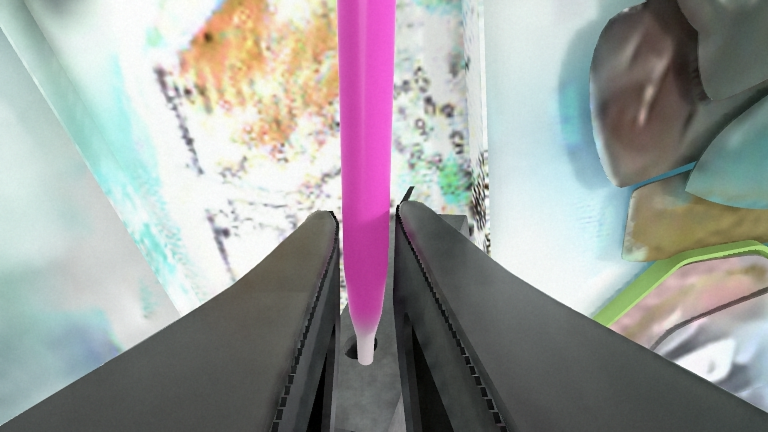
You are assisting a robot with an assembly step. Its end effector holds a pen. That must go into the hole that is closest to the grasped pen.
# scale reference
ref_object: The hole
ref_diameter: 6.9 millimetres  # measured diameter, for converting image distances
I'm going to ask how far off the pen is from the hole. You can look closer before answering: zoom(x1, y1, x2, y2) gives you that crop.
zoom(260, 232, 460, 432)
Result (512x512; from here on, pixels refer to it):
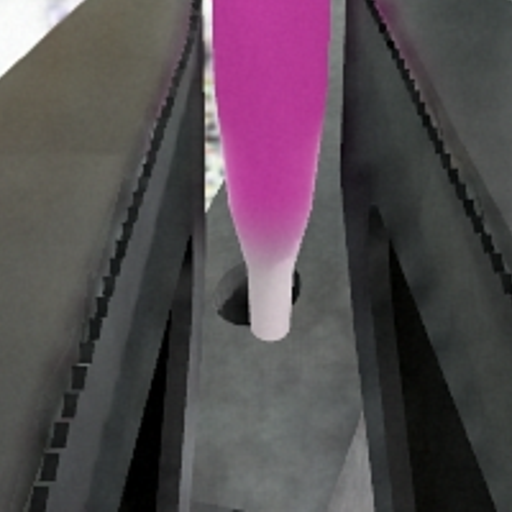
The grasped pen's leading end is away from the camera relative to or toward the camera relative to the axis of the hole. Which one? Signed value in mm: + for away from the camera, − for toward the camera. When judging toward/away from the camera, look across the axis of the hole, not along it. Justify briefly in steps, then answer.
Leading end at [270, 326], hole at [256, 291]
Gap along the axis ≈ 3.1 mm
Pushed straight in, it lands at [278, 354]
Its miss has a component of 67.4 px toward the camera
Scale that way ≈ 9.91 px/mm
Offset = 67.4 / 9.91 = 6.8 mm
=> -6.8
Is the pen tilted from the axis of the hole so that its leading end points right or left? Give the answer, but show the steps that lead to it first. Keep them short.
Leading end at [270, 326]
20 mm back along its center line: [270, 109]
If it were straight, that would be at [207, 114]
The difference has a component of 62.0 px right
At about 15.68 px/mm, that's 62.0 / 15.68 = 4.0 mm
Its tail end leans asin(4.0 / 20) = 12° that way, so its leading end points left
=> left
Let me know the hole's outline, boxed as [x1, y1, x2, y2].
[212, 257, 301, 326]
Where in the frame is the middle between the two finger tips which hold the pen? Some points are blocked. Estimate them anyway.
[273, 14]
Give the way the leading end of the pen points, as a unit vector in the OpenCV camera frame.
[-0.02, 0.84, 0.54]
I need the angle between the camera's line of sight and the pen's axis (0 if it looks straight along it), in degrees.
42
